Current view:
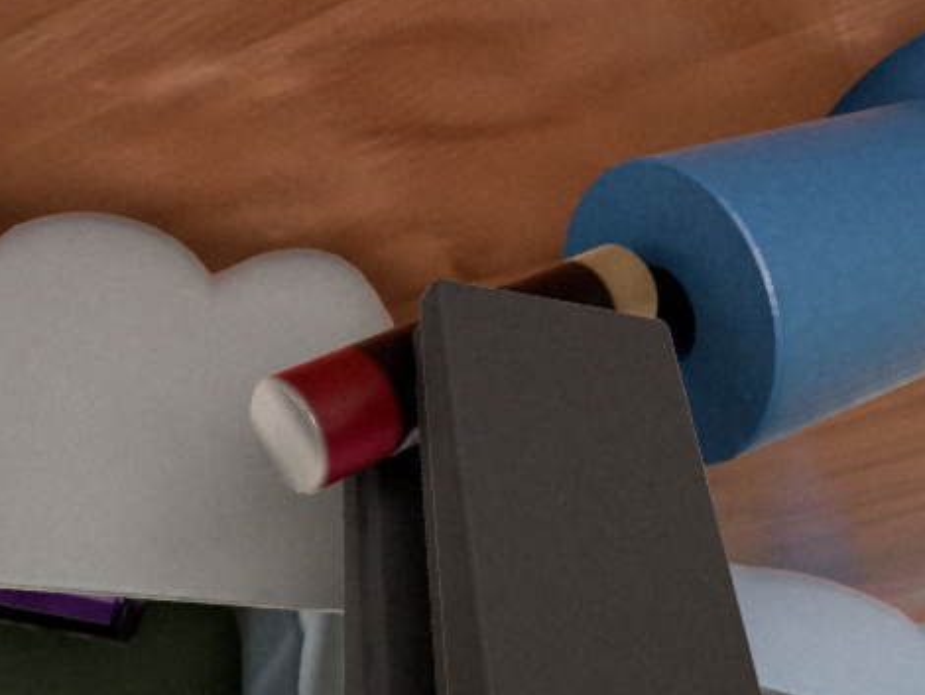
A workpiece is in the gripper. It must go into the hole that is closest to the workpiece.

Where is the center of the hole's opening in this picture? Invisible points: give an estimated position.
(658, 316)
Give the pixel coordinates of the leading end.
(631, 286)
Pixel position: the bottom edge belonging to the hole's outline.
(674, 366)
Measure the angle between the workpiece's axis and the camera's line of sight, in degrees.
45 degrees
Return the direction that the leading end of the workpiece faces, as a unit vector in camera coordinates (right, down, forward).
[0.67, -0.29, 0.68]
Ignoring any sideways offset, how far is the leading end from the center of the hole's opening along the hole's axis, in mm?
3.0 mm
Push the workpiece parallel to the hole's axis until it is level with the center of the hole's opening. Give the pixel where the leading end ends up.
(651, 280)
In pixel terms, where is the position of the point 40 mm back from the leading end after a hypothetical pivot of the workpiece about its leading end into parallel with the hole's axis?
(292, 385)
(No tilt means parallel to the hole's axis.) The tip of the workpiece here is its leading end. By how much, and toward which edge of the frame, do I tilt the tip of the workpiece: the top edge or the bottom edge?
5° toward the bottom edge
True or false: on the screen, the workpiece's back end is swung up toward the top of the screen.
False
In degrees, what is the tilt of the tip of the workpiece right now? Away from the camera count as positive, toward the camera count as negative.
+6°
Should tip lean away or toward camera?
toward
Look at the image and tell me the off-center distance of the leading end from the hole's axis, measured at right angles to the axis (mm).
4.0 mm
